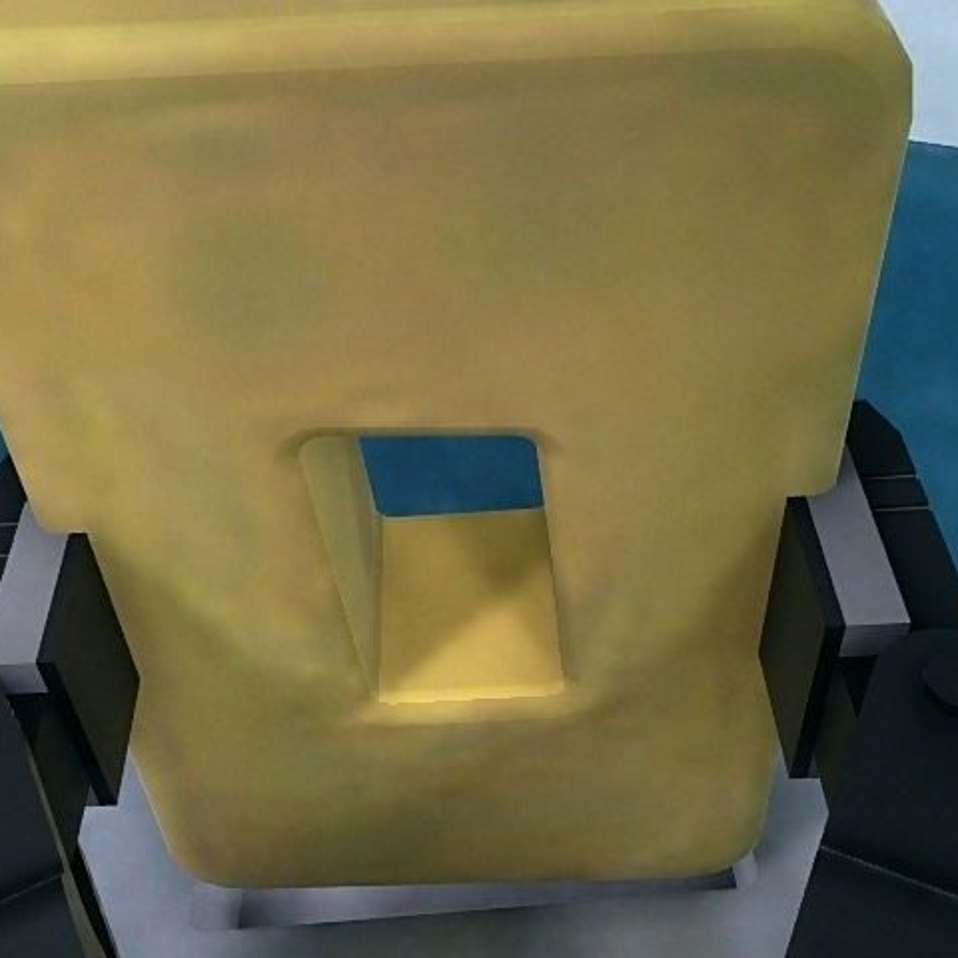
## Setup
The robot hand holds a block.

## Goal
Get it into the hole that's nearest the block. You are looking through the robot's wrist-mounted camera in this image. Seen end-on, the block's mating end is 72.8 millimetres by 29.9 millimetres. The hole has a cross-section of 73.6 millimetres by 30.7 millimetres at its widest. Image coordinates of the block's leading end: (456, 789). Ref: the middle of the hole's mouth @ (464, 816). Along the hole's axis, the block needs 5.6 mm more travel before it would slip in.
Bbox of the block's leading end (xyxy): [212, 693, 710, 895]
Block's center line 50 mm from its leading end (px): (445, 535)
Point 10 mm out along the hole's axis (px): (454, 765)
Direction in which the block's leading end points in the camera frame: [0.05, 0.71, 0.70]
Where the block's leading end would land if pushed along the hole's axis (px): (462, 817)

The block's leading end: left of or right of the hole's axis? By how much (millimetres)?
Left, 0.3 mm

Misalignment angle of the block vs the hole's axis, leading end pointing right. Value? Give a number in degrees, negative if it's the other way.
-5

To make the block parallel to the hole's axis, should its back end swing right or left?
Left

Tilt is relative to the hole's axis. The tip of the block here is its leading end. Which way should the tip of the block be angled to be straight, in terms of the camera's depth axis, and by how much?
Toward the camera, 11°

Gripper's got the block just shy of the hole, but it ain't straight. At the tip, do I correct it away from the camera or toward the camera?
Toward
